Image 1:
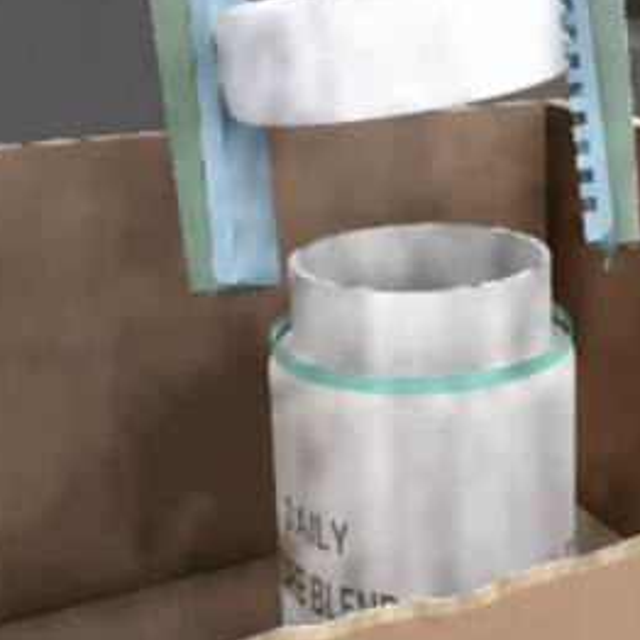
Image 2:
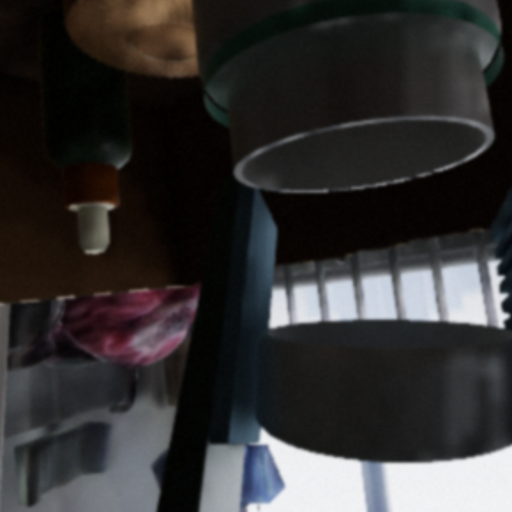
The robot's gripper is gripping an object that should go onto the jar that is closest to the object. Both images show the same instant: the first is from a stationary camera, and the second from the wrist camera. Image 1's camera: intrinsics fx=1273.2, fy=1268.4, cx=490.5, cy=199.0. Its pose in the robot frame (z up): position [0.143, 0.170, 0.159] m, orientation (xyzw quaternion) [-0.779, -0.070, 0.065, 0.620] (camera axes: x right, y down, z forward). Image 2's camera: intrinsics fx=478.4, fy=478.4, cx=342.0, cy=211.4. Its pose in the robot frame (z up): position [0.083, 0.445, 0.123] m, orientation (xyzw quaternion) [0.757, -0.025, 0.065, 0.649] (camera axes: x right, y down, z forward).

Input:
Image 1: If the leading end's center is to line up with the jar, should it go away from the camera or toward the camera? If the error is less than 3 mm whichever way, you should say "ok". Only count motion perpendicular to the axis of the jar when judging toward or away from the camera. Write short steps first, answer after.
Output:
Image 1: leading end at [403, 91], jar at [420, 254]
Image 2: leading end at [388, 330], jar at [363, 163]
Let g be the gap along the axis, d the offset away from image 1's camera, and s the offset to the right in image 1
s ≈ -1.9 mm
In image 1 it looks 24.1 mm out along the axis: 0.96 g + 0.26 d = 24.1
In image 2 it looks 32.6 mm out along the axis: 0.97 g - 0.24 d - 0.03 s = 32.6
Solving: g = 29.5 mm, d = -16.3 mm
=> Away

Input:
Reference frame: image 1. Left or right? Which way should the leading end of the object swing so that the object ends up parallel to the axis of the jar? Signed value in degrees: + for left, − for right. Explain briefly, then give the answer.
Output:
Leading end at [403, 91]
10 mm back along its center line: [392, 23]
If it were straight, that would be at [401, 22]
The difference has a component of 8.9 px left
At about 6.9 px/mm, that's 8.9 / 6.9 = 1.3 mm
Its back end leans asin(1.3 / 10) = 7° that way, so its leading end points right
=> +7
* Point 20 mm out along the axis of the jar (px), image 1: [416, 135]
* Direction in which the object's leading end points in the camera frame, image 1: [0.14, 0.97, 0.22]
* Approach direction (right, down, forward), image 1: [0.01, 0.97, 0.22]
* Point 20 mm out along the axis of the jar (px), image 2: [380, 281]
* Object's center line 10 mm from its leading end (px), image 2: [389, 383]
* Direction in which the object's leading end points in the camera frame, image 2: [0.00, -0.99, 0.13]
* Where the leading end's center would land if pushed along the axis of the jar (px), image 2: [367, 182]
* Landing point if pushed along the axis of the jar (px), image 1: [409, 282]

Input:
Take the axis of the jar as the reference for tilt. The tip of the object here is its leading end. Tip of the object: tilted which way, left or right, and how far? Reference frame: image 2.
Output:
7° to the right

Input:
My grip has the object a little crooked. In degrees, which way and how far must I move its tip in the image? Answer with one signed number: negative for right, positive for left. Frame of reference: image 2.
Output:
7°
